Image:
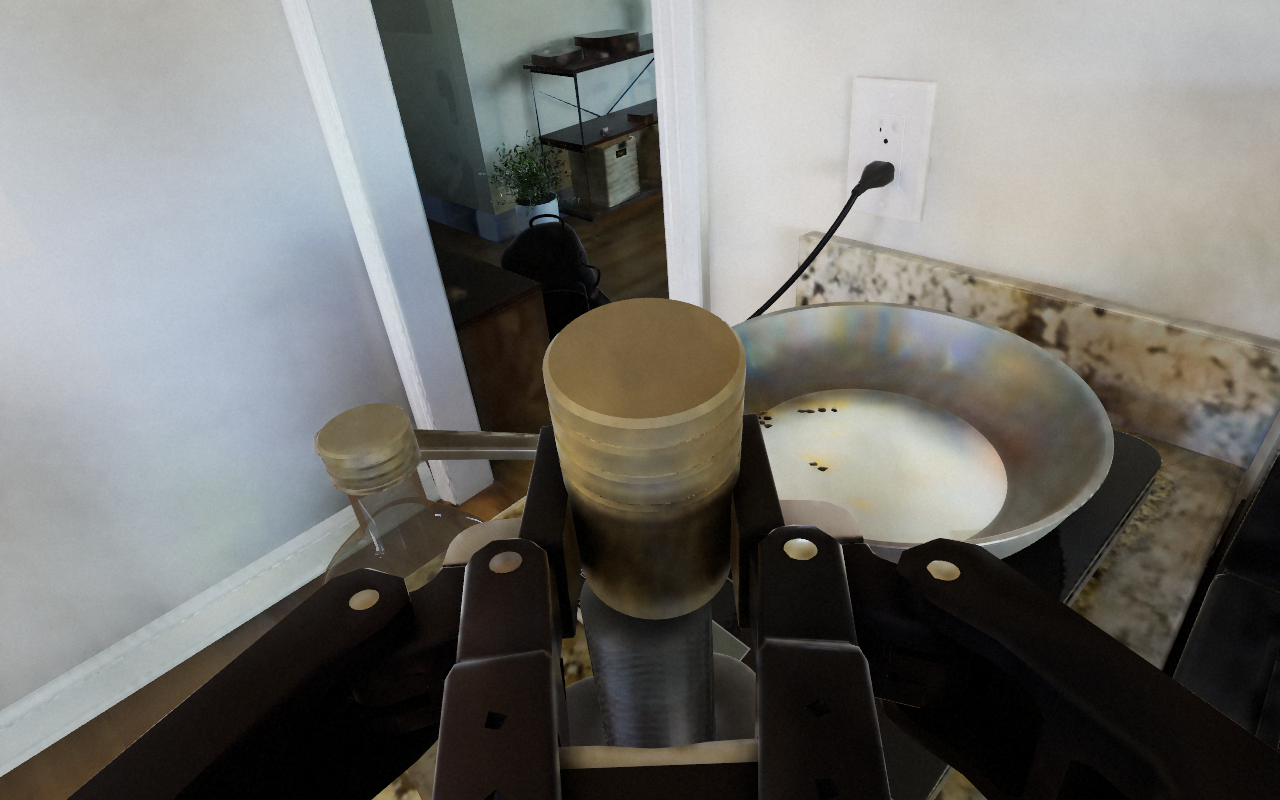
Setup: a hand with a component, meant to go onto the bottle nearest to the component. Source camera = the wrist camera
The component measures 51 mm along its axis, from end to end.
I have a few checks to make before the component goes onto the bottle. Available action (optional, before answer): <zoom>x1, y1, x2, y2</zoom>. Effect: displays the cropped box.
<zoom>320, 170, 870, 720</zoom>
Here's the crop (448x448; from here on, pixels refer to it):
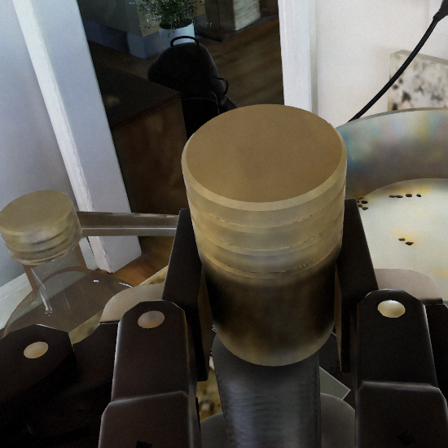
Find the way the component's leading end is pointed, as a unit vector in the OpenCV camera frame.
[0.05, 0.74, 0.67]
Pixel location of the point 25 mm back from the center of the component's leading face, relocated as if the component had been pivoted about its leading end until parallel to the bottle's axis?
x=266, y=232
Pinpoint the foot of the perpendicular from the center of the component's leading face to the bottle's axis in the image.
x=259, y=298
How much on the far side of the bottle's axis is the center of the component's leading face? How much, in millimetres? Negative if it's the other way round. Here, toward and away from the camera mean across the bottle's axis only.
-5
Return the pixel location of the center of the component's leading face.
x=274, y=311
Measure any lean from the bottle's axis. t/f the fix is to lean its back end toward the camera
false
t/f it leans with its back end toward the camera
true
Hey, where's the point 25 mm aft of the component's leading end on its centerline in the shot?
x=269, y=242
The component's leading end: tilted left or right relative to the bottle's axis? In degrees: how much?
1° left
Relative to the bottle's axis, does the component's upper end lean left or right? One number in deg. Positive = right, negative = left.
1
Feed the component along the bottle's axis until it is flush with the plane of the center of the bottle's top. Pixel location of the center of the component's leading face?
x=278, y=359
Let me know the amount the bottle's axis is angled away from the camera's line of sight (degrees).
40
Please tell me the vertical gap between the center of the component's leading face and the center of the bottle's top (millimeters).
18
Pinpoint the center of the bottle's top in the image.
x=264, y=346
